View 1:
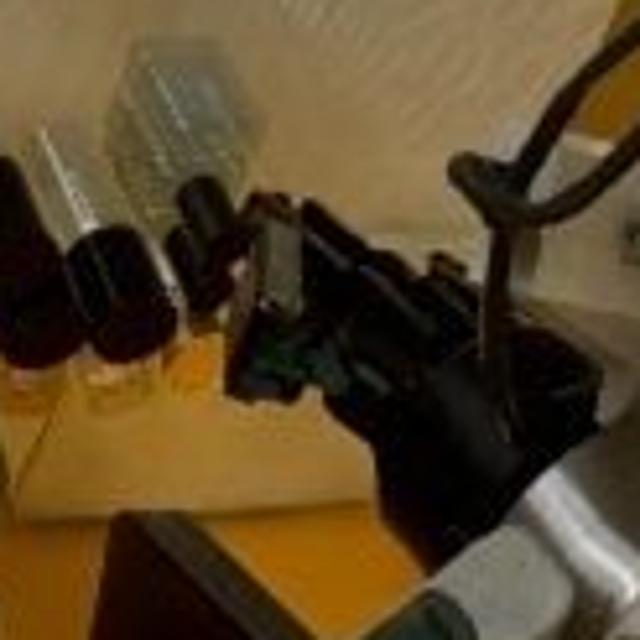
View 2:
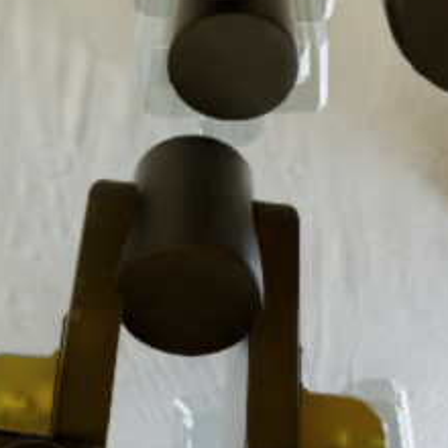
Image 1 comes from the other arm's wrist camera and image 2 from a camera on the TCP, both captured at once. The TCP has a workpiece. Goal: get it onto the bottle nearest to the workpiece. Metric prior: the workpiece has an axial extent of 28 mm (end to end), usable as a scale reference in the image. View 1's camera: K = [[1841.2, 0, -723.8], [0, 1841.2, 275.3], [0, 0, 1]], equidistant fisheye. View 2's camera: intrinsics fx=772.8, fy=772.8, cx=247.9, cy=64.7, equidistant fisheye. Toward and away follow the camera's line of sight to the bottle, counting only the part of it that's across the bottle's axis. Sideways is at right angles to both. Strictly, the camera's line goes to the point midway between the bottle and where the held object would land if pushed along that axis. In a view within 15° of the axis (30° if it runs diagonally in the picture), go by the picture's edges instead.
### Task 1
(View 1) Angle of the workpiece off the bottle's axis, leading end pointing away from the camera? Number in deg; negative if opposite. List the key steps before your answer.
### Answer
If it were straight, the workpiece would be seen about 50° from end-on
It's seen about 57° from end-on
Its rear end leans 57 - 50 = 7° farther from the camera, so its leading end points closer to the camera
=> -7
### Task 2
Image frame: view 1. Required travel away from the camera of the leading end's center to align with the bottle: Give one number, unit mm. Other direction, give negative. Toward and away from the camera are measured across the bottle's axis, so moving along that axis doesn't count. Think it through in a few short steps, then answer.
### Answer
View 1: leading end at (265, 209), bottle at (231, 169)
View 2: leading end at (193, 188), bottle at (232, 120)
Let g be the gap along the axis, d the offset away from view 1's camera, and s the offset to the right in view 1
s ≈ 3.7 mm
In view 1 it looks 16.9 mm out along the axis: 0.74 g + 0.67 d = 16.9
In view 2 it looks 10.6 mm out along the axis: 0.62 g - 0.58 d + 0.52 s = 10.6
Solving: g = 18.5 mm, d = 4.8 mm
=> -4.8
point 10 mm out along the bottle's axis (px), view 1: (242, 189)
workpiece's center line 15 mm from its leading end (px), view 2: (190, 247)
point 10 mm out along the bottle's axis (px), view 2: (231, 158)
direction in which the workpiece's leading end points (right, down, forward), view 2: [-0.04, -0.41, 0.91]
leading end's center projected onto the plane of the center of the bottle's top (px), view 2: (197, 115)
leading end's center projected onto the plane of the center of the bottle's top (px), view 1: (245, 172)
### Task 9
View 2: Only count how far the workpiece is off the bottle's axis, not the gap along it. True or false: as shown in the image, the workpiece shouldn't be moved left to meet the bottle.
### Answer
True
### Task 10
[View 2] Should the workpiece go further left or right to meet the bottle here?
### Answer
right
